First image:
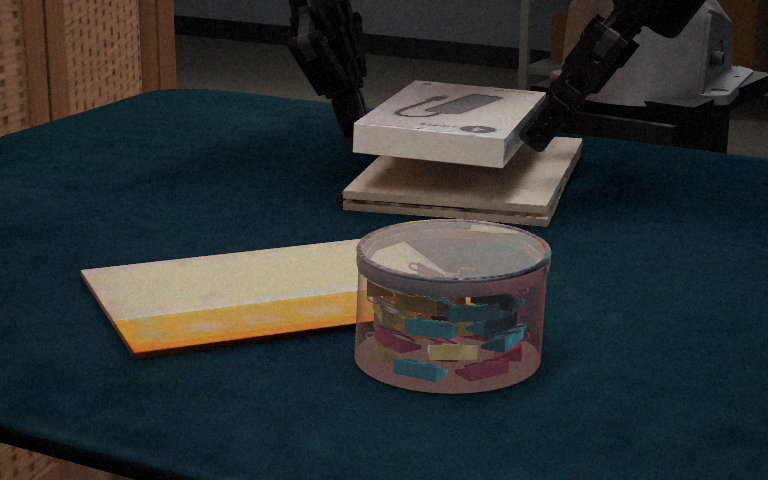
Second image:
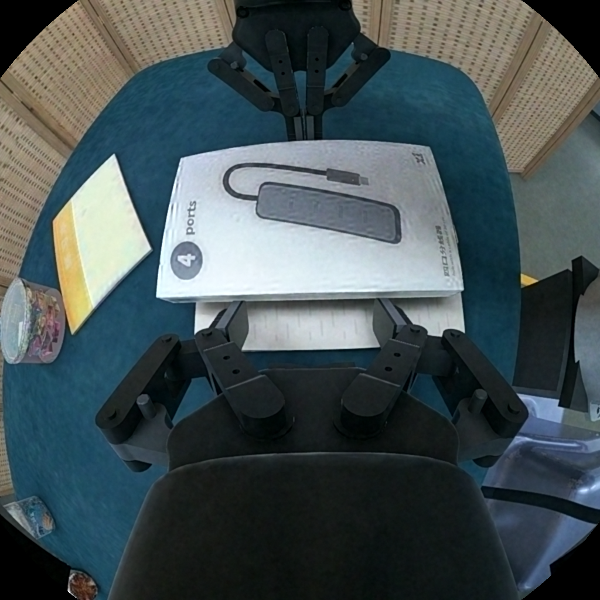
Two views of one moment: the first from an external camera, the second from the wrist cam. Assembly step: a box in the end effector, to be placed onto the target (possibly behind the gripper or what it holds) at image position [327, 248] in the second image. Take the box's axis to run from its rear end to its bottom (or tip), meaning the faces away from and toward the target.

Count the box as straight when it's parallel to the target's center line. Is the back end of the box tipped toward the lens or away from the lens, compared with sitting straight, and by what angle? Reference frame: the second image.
Toward the lens, 2°
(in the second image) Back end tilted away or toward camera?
toward
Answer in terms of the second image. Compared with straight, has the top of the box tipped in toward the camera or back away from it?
It has tipped 2 degrees in toward the camera.
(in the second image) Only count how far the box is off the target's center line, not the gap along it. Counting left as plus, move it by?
-11 mm
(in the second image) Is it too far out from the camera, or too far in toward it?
Too far out from the camera, 11 mm.
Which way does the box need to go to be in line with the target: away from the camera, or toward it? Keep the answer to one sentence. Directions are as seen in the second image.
It needs to go toward the camera.
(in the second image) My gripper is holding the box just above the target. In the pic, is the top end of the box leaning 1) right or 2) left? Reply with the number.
1
